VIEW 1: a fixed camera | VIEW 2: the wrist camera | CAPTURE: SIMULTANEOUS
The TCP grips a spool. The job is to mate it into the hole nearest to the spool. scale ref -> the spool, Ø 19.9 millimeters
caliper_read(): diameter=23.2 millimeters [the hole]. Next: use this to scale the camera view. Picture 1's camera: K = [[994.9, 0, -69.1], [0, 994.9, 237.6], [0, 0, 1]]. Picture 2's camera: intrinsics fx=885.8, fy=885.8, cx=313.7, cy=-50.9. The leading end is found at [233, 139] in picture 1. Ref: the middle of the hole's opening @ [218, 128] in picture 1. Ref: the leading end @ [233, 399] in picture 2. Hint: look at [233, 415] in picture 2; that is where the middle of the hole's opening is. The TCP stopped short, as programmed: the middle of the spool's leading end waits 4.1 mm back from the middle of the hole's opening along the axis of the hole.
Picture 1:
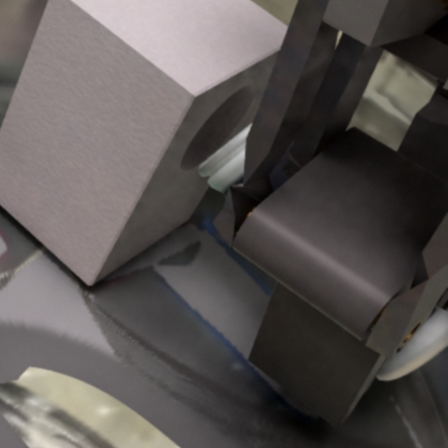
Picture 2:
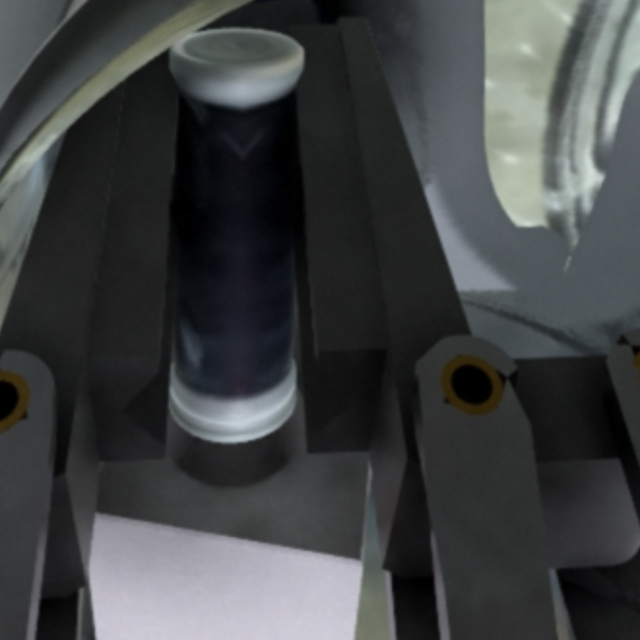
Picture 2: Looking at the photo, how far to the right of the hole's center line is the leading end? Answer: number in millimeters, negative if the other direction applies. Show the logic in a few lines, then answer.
Leading end at [233, 399], hole at [233, 415]
Gap along the axis ≈ 4.1 mm
Pushed straight in, it lands at [232, 416]
Its miss has a component of 0.4 px left
Scale that way ≈ 6.26 px/mm
Offset = 0.4 / 6.26 = 0.1 mm
=> -0.1
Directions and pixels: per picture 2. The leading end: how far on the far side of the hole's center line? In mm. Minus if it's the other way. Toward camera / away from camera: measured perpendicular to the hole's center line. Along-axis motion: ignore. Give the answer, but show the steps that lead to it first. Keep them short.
Picture 2: leading end at [233, 399], hole at [233, 415]
Picture 1: leading end at [233, 139], hole at [218, 128]
Let g be the gap along the axis, d the offset away from picture 2's camera, and s the offset to the right in picture 2
s ≈ -0.1 mm
In picture 2 it looks 2.3 mm out along the axis: 0.58 g + 0.81 d = 2.3
In picture 1 it looks 3.9 mm out along the axis: 0.97 g + 0.18 d - 0.17 s = 3.9
Solving: g = 4.0 mm, d = 0.0 mm
=> 0.0
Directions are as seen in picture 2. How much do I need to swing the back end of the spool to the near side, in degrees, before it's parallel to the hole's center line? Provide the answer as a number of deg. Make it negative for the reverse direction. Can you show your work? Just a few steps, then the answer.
If it were straight, the spool would be seen about 36° from end-on
It's seen about 52° from end-on
Its back end leans 52 - 36 = 16° to the far side, so its leading end points to the near side
=> +16
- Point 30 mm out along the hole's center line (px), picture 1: [331, 216]
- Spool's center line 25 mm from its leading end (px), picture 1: [311, 229]
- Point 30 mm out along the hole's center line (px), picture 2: [234, 280]
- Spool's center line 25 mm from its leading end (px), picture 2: [234, 255]
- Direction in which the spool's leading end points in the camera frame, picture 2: [-0.03, 0.98, 0.19]
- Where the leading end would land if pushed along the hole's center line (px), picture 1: [218, 128]
